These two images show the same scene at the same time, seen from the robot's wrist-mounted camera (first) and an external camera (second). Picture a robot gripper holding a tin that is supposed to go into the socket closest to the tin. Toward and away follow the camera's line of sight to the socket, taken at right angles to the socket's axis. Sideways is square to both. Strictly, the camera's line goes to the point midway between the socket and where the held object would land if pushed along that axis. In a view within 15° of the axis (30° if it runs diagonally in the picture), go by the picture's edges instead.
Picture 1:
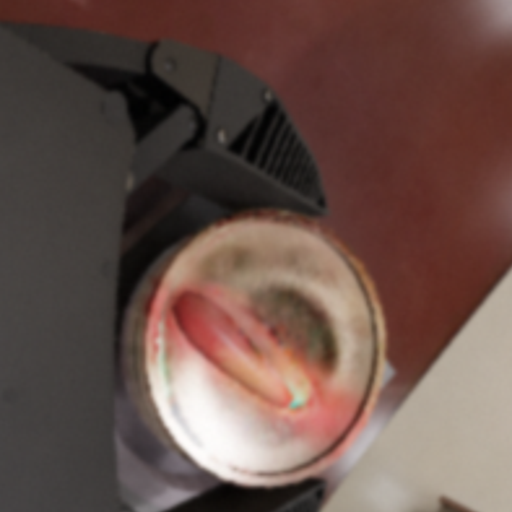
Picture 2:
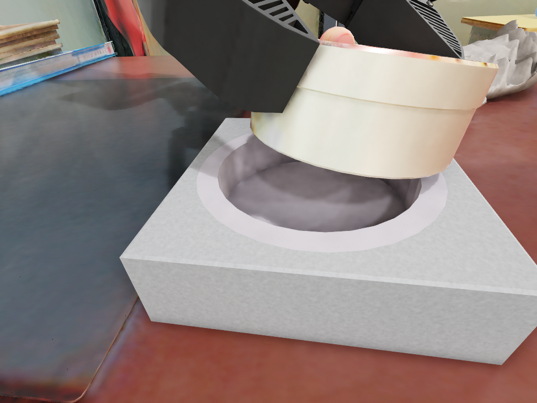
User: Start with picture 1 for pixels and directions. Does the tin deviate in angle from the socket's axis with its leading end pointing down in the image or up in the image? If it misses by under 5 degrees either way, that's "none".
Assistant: down
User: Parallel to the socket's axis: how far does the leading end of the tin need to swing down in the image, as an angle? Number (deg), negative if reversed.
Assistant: -10
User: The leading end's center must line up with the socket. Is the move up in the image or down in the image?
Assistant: down
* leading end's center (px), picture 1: (233,347)
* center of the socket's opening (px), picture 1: (218,385)
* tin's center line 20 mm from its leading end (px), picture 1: (259,348)
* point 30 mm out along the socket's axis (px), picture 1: (253,409)
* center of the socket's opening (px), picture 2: (314,166)
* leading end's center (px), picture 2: (344,137)
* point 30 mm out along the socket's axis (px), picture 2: (319,89)
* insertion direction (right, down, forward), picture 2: [0.04, 0.81, 0.59]
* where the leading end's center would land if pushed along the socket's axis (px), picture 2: (342,156)
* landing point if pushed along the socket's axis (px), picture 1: (223,342)
